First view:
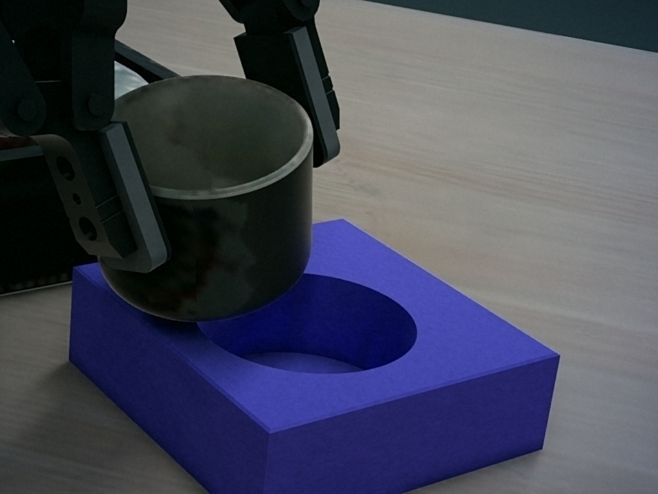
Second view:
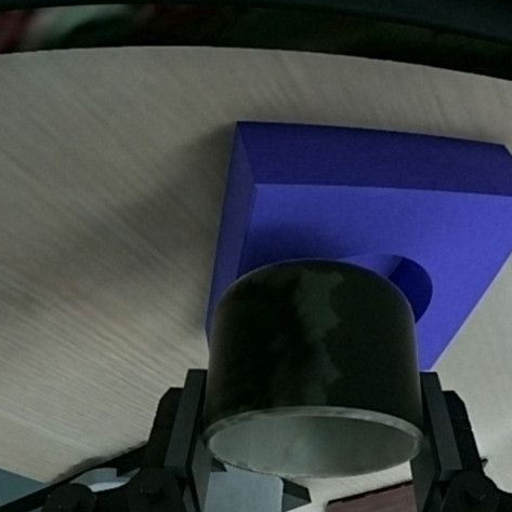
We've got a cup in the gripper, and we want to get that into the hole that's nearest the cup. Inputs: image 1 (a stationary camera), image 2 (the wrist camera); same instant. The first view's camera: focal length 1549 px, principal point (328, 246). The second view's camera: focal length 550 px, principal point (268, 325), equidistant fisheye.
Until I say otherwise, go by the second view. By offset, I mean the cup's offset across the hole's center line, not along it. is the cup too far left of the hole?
yes
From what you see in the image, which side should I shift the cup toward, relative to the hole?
The right
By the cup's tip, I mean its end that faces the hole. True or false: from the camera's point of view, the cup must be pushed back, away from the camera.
True
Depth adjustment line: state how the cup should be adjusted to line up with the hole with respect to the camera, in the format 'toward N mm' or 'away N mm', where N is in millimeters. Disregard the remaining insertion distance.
away 27 mm
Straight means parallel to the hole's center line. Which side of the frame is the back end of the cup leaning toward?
Left
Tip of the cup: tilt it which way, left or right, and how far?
14° to the left
